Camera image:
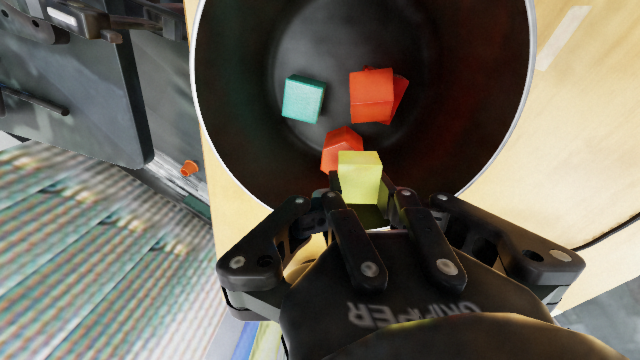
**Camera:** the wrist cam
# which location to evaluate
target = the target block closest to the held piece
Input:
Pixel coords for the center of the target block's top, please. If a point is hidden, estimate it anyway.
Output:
[341, 162]
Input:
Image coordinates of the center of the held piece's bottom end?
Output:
[356, 168]
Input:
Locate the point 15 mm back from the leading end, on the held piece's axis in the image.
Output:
[357, 177]
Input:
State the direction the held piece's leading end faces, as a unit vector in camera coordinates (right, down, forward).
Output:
[0.08, -0.49, 0.87]
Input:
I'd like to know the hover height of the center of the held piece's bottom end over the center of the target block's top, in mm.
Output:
12.9
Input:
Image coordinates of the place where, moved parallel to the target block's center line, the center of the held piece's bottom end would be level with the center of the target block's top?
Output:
[355, 161]
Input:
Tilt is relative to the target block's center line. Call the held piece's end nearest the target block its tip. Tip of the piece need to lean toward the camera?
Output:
Yes
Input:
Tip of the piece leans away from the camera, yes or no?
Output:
Yes
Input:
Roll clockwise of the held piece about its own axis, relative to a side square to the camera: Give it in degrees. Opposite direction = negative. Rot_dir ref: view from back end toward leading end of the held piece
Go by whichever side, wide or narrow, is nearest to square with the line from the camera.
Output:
11.6
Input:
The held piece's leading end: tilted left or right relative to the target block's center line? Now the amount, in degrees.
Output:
2.6° left
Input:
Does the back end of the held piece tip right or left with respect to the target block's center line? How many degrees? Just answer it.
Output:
2.6° right
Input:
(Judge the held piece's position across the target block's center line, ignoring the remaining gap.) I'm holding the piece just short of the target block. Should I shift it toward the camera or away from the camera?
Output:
I should shift it away from the camera.
